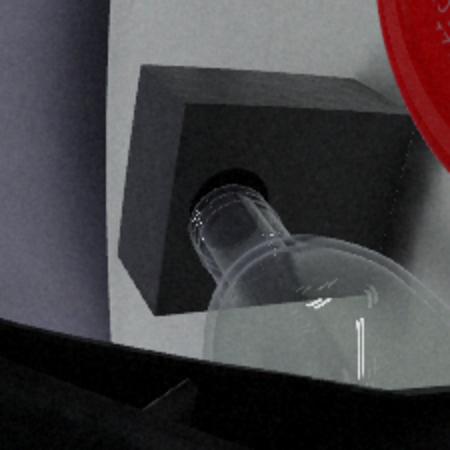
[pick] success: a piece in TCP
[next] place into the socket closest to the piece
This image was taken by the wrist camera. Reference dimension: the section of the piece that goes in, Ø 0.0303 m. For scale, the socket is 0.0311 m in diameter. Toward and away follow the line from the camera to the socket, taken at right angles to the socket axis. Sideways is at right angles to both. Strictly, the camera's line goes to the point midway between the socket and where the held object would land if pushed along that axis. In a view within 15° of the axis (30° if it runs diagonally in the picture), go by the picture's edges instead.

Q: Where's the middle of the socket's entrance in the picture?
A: (230, 208)
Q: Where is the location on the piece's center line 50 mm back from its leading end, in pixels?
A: (274, 290)
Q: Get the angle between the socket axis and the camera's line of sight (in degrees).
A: 35 degrees
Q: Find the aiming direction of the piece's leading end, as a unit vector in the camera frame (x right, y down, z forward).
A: [-0.45, -0.51, 0.73]
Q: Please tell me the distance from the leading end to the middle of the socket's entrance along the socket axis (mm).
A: 5.8 mm
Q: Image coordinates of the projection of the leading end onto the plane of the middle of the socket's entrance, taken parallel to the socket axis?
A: (222, 214)
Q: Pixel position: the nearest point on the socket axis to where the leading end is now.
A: (236, 214)
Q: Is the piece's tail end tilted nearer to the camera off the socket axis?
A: Yes
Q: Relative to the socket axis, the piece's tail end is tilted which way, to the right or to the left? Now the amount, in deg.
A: Left, 4 degrees
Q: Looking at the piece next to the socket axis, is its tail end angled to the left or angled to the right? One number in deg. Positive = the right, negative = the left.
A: -4
